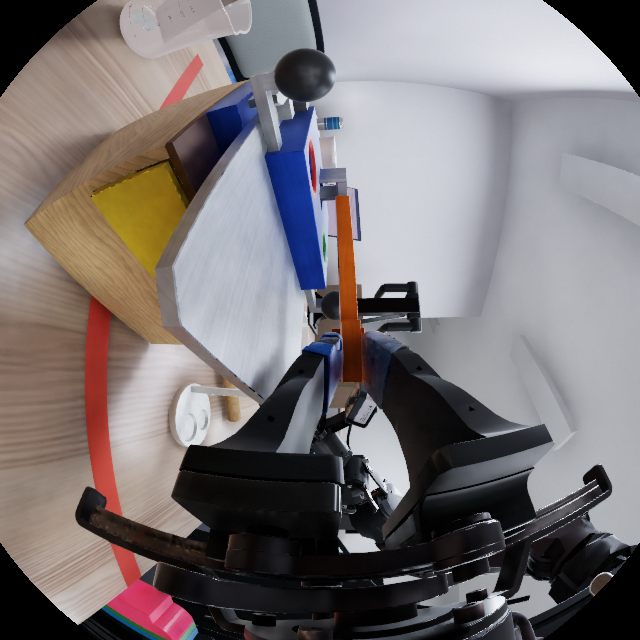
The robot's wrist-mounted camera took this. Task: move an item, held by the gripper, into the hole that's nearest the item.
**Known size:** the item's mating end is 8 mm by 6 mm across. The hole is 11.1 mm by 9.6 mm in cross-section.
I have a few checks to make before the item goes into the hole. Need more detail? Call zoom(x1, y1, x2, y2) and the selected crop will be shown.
zoom(290, 150, 390, 250)
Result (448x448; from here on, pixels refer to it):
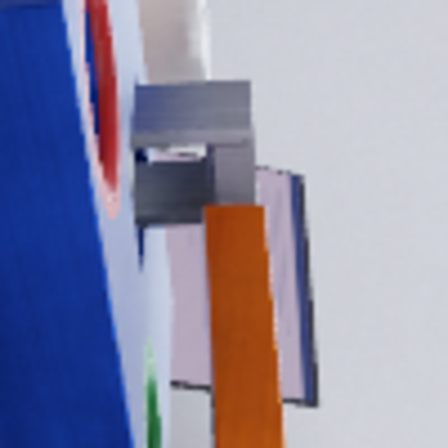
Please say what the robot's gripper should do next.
Tilt the item's back end 2° to the left and 18° toward the viewer, pivoting on its leading end. Roll it 4° anticlockwise, as seen from its back end. Move the item 8.9 mm to the left and 2.1 mm toward the viewer. Then slide it straight in.
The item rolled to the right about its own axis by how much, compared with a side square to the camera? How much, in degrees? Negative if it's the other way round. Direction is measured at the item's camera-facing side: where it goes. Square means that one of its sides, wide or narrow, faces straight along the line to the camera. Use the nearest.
4
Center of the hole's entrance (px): (167, 179)
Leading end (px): (233, 213)
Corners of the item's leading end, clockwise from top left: (203, 202), (264, 201), (262, 225), (203, 225)
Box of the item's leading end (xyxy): [203, 201, 264, 225]
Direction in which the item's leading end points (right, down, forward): [-0.01, -0.98, 0.21]
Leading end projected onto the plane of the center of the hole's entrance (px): (232, 193)
